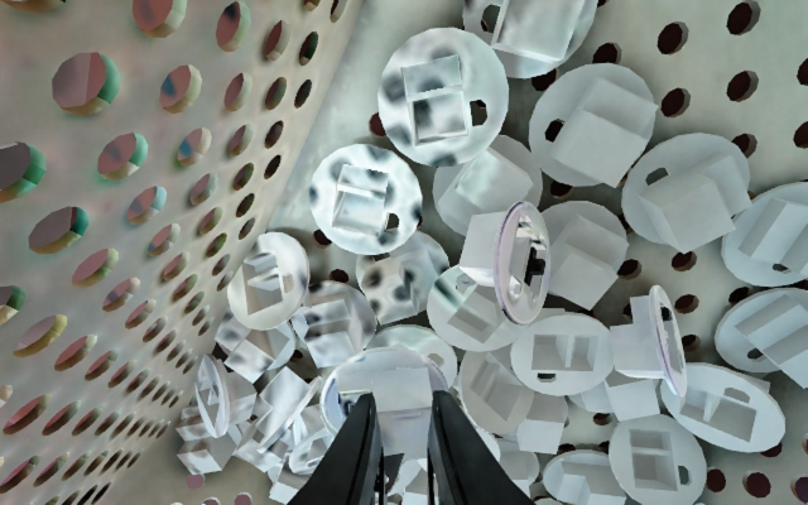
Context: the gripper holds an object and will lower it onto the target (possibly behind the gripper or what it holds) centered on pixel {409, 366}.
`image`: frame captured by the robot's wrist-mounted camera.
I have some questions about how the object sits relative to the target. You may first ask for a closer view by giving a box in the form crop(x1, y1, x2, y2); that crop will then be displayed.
crop(260, 160, 580, 480)
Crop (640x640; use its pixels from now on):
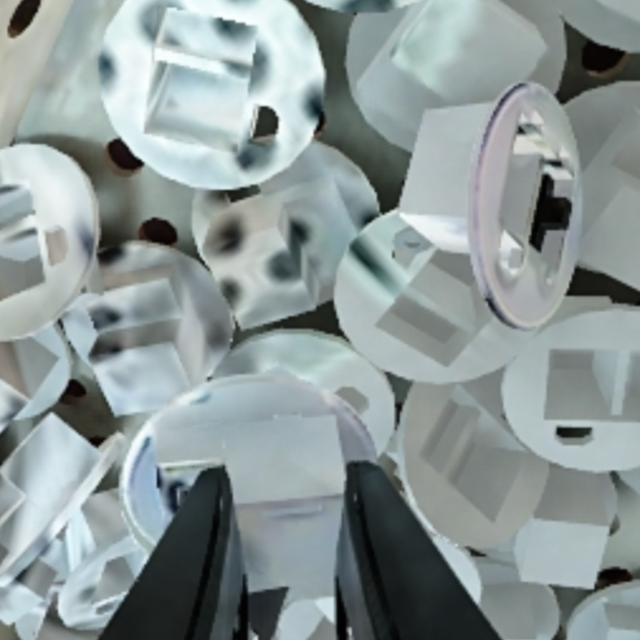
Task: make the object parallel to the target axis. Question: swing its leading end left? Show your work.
Leading end at (251, 468)
20 mm back along its center line: (261, 600)
If it were straight, that would be at (223, 602)
The difference has a component of 36.6 px right
At about 9.02 px/mm, that's 36.6 / 9.02 = 4.1 mm
Its back end leans asin(4.1 / 20) = 12° that way, so its leading end points left
Answer: no
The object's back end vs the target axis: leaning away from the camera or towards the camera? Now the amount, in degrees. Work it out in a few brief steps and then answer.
If it were straight, the object would be seen about 46° from end-on
It's seen about 43° from end-on
Its back end leans 46 - 43 = 3° towards the camera, so its leading end points away from the camera
Answer: towards, 3°
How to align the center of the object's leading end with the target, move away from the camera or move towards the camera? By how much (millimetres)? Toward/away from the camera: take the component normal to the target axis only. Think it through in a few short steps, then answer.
Leading end at (251, 468), target at (300, 412)
Gap along the axis ≈ 29.0 mm
Pushed straight on, it lands at (278, 339)
Its miss has a component of 67.9 px towards the camera
Scale that way ≈ 4.65 px/mm
Offset = 67.9 / 4.65 = 14.6 mm
Answer: away, 14.6 mm
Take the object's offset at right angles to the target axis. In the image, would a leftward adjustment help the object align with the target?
No
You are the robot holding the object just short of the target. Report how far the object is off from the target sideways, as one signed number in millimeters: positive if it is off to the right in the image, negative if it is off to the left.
-5.8 mm
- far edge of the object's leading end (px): (238, 559)
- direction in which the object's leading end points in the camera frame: [-0.10, -0.39, 0.91]
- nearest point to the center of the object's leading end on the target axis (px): (280, 552)
